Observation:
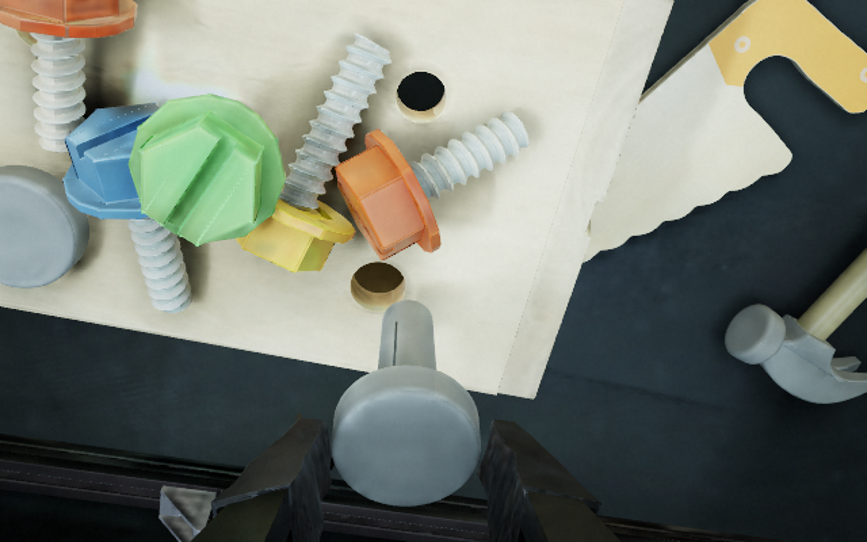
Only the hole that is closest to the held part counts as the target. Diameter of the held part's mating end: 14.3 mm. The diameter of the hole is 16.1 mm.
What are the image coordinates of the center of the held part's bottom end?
(407, 321)
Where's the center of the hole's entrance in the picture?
(378, 287)
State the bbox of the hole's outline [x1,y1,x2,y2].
[350, 262, 405, 311]
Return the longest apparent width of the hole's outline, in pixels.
56 px
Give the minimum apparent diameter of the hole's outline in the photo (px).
49 px
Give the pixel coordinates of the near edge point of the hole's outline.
(378, 261)
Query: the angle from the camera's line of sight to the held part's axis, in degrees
31 degrees
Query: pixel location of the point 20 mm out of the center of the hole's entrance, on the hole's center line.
(375, 321)
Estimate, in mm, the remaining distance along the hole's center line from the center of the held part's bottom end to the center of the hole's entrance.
13.7 mm
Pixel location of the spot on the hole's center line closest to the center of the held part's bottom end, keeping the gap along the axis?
(376, 309)
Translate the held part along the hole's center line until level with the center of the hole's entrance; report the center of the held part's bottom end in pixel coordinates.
(407, 298)
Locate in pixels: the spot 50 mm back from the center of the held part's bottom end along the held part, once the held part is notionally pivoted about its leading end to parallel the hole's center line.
(407, 434)
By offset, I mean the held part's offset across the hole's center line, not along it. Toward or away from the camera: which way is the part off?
Away from the camera
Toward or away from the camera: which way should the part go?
Toward the camera
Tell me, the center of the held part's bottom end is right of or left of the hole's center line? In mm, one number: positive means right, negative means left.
8.7
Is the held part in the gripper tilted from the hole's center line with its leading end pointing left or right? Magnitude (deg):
0 degrees
